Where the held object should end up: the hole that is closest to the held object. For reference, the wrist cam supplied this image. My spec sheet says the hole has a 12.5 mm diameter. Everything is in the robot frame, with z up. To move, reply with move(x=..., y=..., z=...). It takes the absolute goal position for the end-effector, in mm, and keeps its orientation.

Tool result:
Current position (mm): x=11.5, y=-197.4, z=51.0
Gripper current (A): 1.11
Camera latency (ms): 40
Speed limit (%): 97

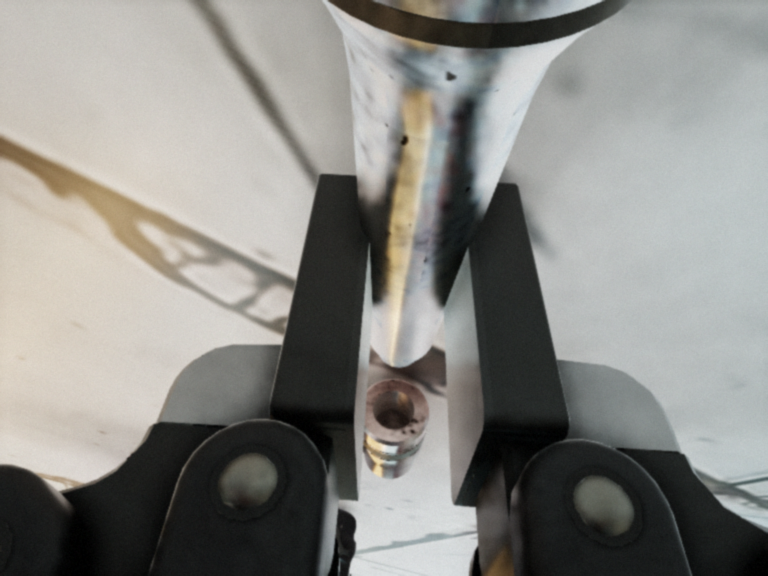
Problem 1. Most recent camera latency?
40 ms

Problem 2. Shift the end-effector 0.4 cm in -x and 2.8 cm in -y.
move(x=7.5, y=-225.4, z=51.0)
